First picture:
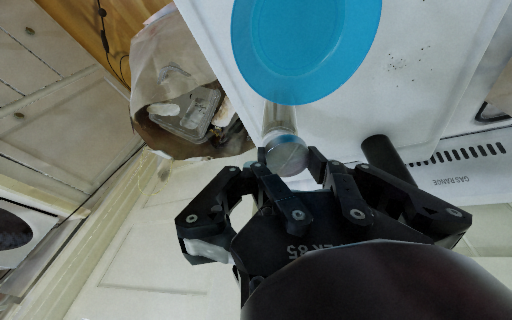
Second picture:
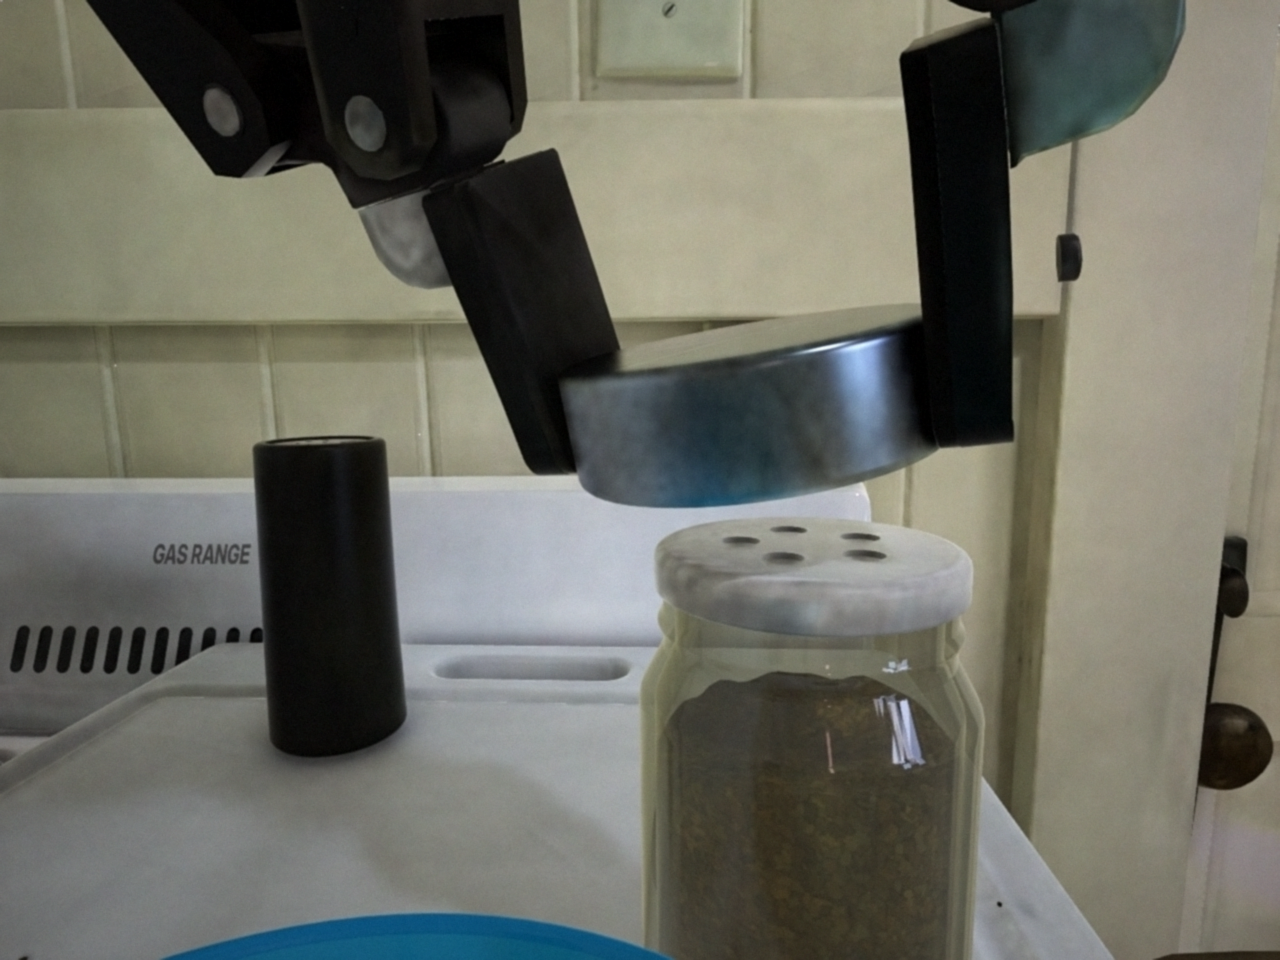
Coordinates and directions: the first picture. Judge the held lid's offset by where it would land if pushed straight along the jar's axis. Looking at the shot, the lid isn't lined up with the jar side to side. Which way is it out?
Right

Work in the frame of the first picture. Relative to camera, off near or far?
Near

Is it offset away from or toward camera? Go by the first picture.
Toward

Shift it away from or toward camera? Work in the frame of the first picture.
Away

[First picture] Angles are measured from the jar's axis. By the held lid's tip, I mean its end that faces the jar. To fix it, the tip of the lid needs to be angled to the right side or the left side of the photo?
It needs to be angled to the right side.

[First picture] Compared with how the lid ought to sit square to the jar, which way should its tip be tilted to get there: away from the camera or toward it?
Toward it
